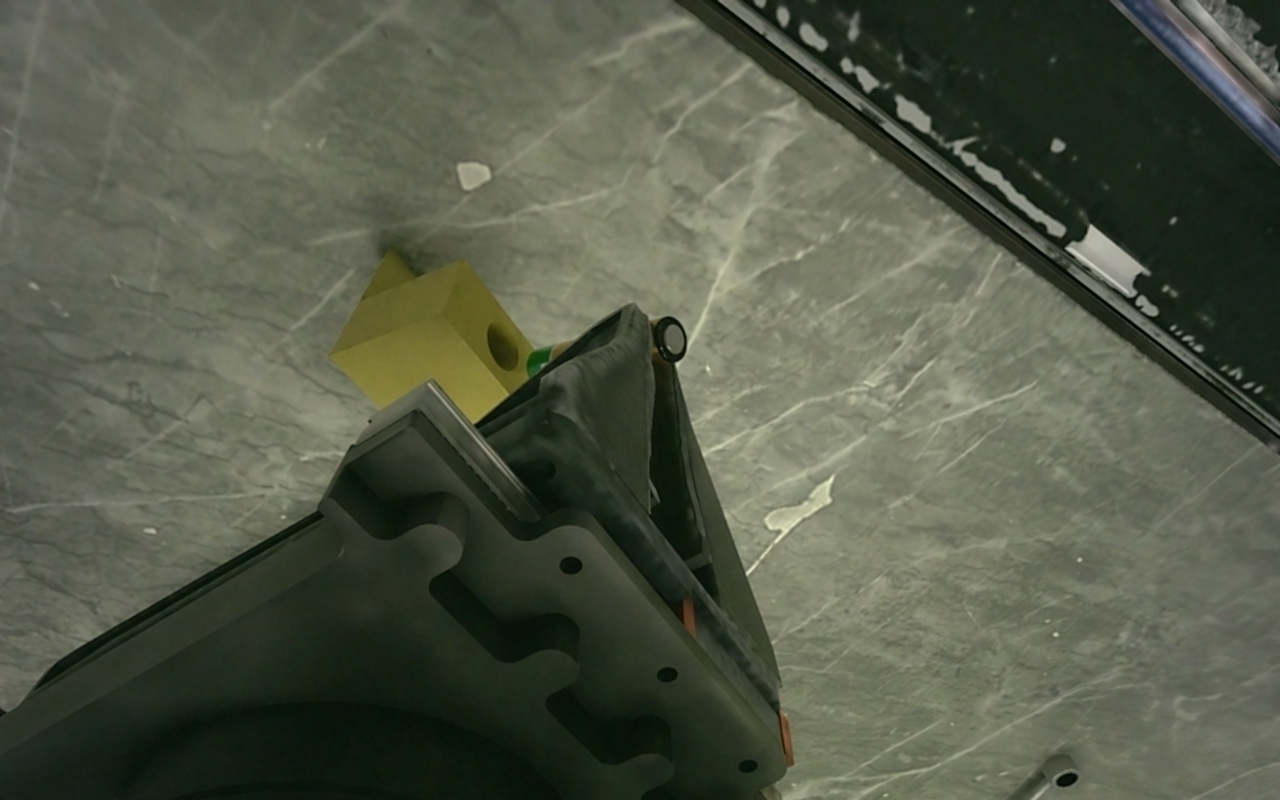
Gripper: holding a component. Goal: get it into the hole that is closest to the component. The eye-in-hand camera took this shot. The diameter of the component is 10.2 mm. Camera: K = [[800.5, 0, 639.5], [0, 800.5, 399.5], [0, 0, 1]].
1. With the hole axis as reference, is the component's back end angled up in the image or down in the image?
Down
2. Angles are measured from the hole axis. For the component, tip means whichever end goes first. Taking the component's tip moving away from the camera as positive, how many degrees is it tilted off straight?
19°
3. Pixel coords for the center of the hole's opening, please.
[503, 346]
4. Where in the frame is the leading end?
[538, 369]
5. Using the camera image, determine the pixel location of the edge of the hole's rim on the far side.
[516, 342]
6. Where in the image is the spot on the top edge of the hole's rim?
[494, 321]
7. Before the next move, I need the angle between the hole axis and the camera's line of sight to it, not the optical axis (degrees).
59 degrees
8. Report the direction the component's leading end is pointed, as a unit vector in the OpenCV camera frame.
[-0.74, 0.12, 0.66]
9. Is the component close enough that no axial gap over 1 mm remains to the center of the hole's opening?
No
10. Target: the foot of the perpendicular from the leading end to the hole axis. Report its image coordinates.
[528, 337]
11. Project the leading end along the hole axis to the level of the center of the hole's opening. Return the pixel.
[512, 378]
